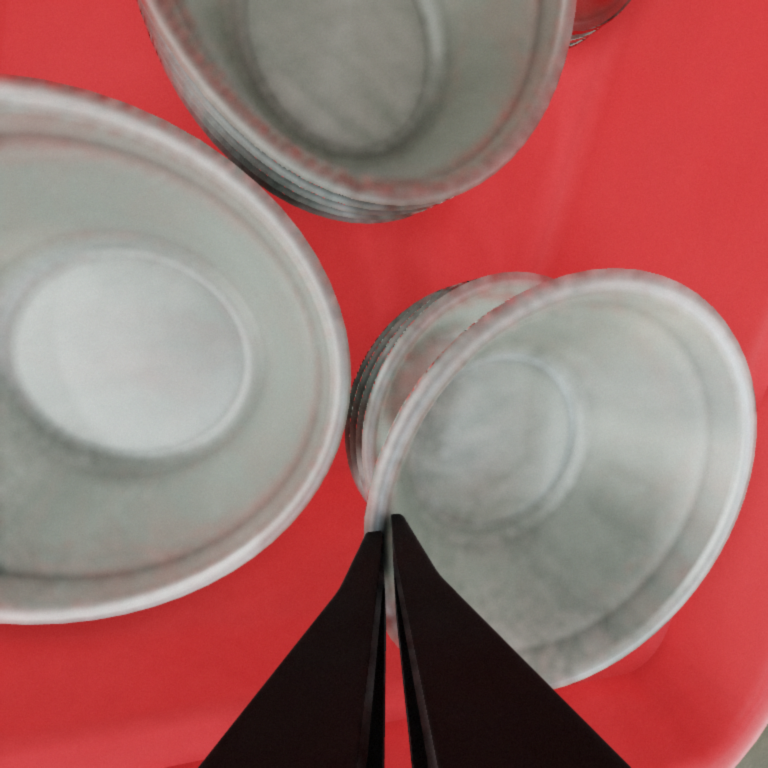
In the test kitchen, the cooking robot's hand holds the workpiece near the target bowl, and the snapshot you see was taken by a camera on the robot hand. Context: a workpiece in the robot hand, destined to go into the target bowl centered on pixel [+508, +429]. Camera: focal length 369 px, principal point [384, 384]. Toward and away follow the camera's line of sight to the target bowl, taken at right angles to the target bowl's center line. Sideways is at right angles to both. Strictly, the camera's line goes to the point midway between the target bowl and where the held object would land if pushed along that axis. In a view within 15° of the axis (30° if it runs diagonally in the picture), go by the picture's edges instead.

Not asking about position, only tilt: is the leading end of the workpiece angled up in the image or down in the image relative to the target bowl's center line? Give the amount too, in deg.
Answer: 2 degrees up
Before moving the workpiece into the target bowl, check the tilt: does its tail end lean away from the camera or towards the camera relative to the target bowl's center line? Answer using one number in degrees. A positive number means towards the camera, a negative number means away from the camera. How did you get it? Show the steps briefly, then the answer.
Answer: If it were straight, the workpiece would be seen about 43° from end-on
It's seen about 39° from end-on
Its tail end leans 43 - 39 = 4° towards the camera, so its leading end points away from the camera
Answer: +4
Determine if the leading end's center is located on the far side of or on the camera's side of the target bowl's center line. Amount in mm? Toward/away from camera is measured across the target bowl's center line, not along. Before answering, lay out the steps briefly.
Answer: Leading end at [495, 444], target bowl at [508, 429]
Gap along the axis ≈ 6.0 mm
Pushed straight in, it lands at [487, 439]
Its miss has a component of 13.0 px towards the camera
Scale that way ≈ 1.6 px/mm
Offset = 13.0 / 1.6 = 8.1 mm
Answer: 8.1 mm to the camera's side
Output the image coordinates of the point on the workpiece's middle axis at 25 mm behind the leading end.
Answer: [529, 467]
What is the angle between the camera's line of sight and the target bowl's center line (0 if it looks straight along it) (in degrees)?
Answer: 44
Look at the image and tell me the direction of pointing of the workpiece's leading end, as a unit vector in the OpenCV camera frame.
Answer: [-0.26, -0.22, 0.94]
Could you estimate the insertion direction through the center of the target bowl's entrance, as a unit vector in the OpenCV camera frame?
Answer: [-0.35, -0.22, 0.91]
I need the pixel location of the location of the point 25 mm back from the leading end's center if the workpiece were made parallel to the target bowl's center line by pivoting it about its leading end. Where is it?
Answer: [533, 467]
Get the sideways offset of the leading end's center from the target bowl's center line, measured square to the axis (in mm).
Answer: 12.3
